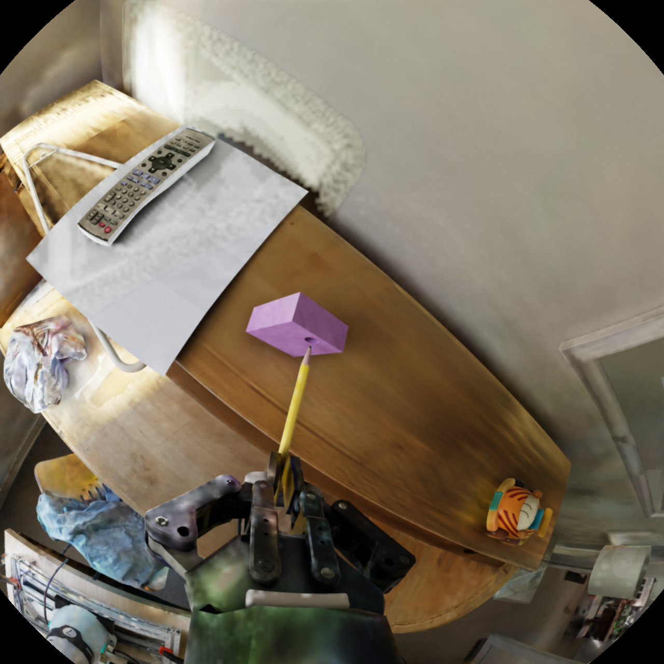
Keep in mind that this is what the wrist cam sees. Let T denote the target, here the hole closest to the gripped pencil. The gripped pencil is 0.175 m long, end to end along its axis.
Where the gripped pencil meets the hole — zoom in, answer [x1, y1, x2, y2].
[250, 330, 350, 430]
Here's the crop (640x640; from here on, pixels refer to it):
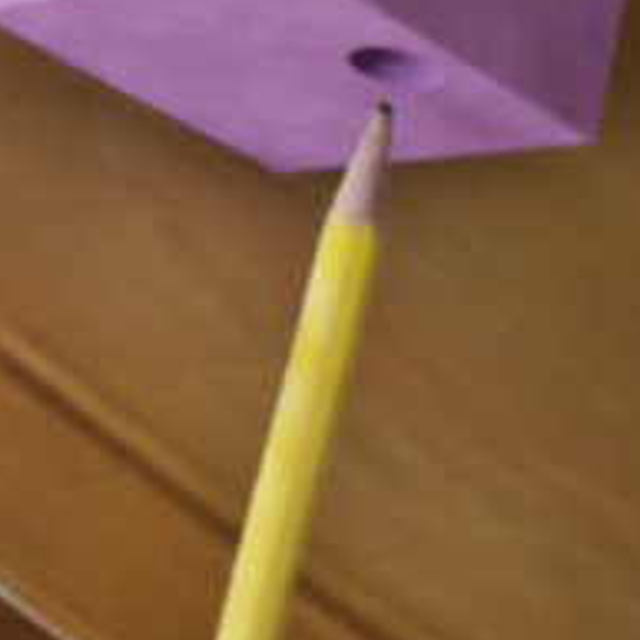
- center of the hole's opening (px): (397, 68)
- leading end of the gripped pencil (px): (386, 103)
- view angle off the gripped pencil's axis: 72 degrees
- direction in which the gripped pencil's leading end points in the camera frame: [0.22, -0.90, 0.38]
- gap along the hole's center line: 3.8 mm
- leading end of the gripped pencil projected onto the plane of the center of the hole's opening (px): (393, 74)
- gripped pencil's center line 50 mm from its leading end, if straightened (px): (288, 506)
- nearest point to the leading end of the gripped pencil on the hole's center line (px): (389, 97)
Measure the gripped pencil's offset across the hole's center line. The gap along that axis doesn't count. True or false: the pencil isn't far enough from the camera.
False
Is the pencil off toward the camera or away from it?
away
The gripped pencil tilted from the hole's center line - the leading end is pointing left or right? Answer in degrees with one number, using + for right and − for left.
1
